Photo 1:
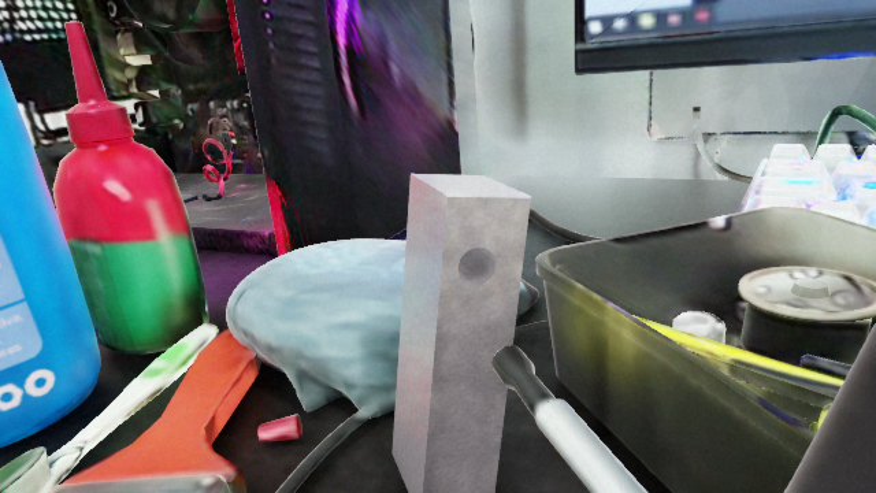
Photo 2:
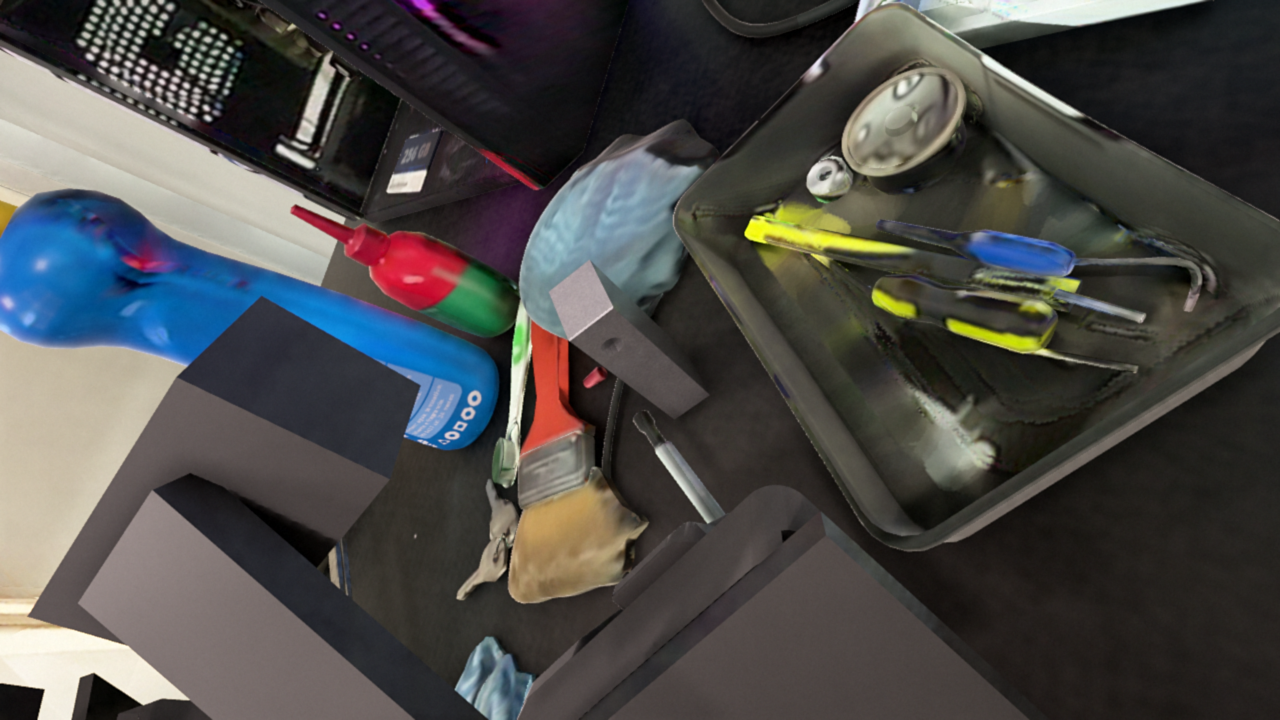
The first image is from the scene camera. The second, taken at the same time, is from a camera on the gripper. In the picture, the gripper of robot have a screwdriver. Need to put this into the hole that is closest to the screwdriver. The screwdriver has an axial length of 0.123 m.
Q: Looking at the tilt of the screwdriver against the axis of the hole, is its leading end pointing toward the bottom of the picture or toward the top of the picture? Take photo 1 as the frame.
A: Up
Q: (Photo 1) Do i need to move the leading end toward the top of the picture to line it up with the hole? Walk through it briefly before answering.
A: Leading end at (505, 357), hole at (477, 266)
Gap along the axis ≈ 25.0 mm
Pushed straight in, it lands at (455, 304)
Its miss has a component of 35.6 px toward the bottom of the picture
Scale that way ≈ 4.4 px/mm
Offset = 35.6 / 4.4 = 8.1 mm
Answer: Yes
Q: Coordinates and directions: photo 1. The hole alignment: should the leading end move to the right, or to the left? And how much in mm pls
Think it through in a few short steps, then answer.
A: Leading end at (505, 357), hole at (477, 266)
Gap along the axis ≈ 25.0 mm
Pushed straight in, it lands at (455, 304)
Its miss has a component of 21.1 px to the left
Scale that way ≈ 4.41 px/mm
Offset = 21.1 / 4.41 = 4.8 mm
Answer: Right, 4.8 mm
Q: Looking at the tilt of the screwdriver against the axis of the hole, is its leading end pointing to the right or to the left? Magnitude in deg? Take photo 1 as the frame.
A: Left, 7°
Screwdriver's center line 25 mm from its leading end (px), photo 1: (594, 463)
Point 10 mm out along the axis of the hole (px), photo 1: (496, 282)
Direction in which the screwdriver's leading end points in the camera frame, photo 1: [-0.42, -0.46, 0.78]
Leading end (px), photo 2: (639, 414)
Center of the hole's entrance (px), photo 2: (612, 346)
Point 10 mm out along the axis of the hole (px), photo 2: (621, 366)
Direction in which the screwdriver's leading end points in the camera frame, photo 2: [-0.55, -0.69, 0.48]
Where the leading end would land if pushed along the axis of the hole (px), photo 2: (615, 363)
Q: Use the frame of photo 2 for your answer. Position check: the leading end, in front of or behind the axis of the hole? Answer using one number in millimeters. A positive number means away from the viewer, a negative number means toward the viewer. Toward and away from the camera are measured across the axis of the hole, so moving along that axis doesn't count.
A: +9.3
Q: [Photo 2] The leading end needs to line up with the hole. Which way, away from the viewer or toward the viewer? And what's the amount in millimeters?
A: Toward, 9.3 mm
